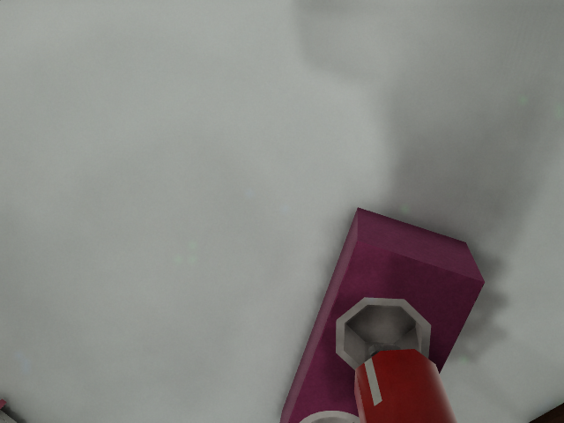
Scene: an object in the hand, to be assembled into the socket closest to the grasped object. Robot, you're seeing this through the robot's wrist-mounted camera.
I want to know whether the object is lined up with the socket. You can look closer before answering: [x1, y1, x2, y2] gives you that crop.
[310, 240, 480, 410]
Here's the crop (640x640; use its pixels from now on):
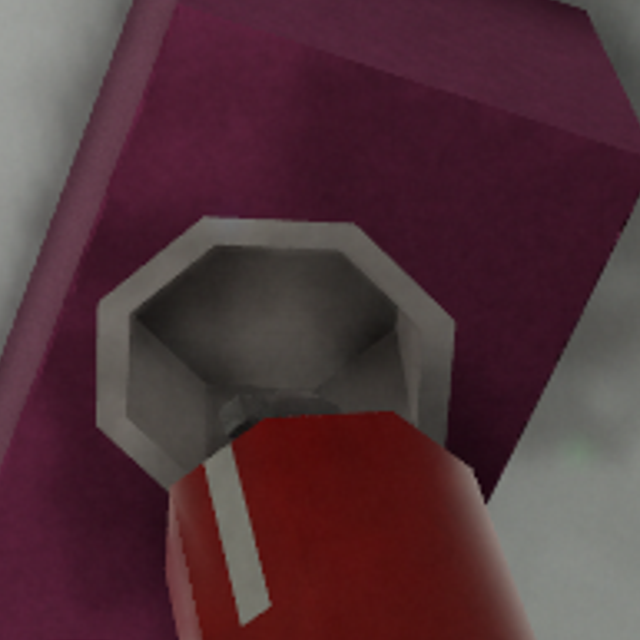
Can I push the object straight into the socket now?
No. Swing the object's back end 9 degrees left and 14 degrees toward the camera, pivoting on its leading end. Shift the object 1.5 mm left and 4.9 mm toward the camera. Then slide it straight in.
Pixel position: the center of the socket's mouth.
(271, 374)
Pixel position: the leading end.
(287, 419)
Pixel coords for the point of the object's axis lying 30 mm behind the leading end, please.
(347, 628)
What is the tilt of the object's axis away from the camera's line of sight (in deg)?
48 degrees
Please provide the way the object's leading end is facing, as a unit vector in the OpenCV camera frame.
[-0.05, -0.53, 0.85]
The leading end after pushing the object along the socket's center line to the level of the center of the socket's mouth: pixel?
(286, 408)
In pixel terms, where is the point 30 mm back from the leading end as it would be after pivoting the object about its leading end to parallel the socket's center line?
(300, 582)
